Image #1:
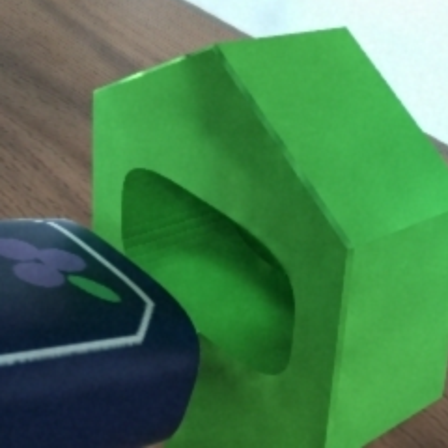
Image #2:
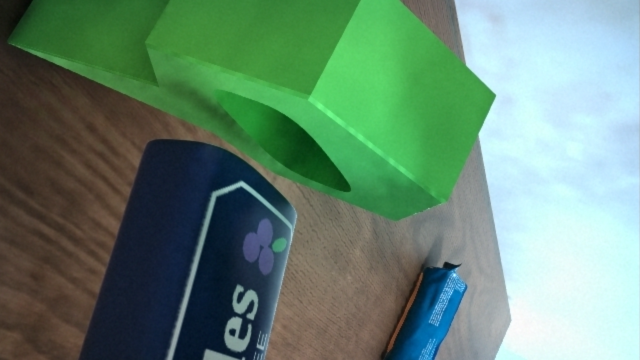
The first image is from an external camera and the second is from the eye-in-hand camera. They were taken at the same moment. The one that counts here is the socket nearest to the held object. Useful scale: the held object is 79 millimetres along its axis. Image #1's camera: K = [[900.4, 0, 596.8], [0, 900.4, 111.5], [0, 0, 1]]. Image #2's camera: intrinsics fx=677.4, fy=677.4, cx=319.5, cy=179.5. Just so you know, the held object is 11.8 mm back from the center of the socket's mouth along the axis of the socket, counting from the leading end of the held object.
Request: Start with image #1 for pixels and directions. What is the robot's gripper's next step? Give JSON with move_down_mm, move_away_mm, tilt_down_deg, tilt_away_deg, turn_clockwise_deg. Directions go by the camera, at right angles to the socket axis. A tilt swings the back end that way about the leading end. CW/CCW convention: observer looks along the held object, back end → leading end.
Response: {"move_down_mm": -3.2, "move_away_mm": -6.3, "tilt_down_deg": 12, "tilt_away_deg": 9, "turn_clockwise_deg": 0}

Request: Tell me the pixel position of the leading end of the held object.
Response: (108, 323)

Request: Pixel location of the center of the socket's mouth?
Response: (200, 267)

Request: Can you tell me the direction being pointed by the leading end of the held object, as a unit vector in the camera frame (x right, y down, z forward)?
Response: [0.49, 0.08, 0.87]

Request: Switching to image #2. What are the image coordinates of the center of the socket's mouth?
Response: (287, 146)

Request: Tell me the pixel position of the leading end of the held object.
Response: (228, 181)

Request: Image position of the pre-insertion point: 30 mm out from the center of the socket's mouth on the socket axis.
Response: (216, 280)

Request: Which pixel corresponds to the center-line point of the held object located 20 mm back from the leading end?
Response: (202, 279)

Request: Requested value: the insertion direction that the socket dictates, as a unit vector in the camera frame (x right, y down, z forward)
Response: [0.44, -0.87, 0.20]

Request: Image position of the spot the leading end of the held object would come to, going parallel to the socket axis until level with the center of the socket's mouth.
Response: (256, 130)

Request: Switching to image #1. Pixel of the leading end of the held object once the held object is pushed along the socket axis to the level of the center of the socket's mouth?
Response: (186, 295)
